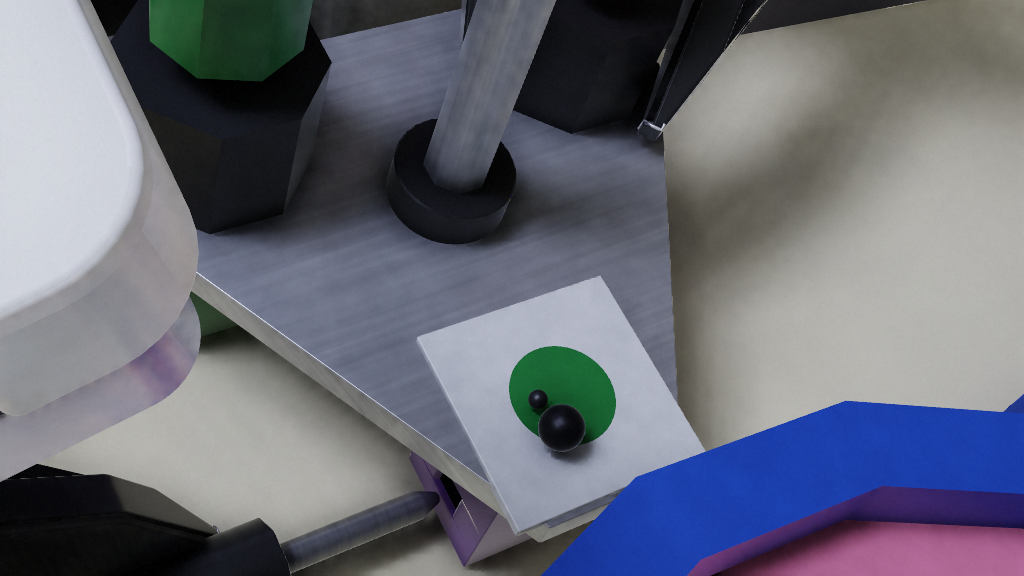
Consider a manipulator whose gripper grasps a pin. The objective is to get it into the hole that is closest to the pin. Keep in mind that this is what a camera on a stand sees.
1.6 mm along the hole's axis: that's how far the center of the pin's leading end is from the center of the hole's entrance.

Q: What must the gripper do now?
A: Shift the pin 0.7 mm up in the image and 1.9 mm towards the camera. Then guide it straight in.
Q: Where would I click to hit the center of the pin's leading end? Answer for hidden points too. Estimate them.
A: (438, 496)
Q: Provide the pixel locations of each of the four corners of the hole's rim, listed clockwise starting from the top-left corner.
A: (444, 464), (460, 496), (452, 511), (436, 480)
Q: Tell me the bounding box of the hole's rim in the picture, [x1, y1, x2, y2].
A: [436, 464, 460, 511]
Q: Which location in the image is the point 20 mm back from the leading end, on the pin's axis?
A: (329, 540)
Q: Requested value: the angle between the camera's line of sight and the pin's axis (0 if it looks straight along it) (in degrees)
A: 70
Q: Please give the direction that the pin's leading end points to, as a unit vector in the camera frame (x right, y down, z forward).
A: [0.85, -0.29, 0.44]
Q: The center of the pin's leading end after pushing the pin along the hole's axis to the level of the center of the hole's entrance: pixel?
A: (446, 493)
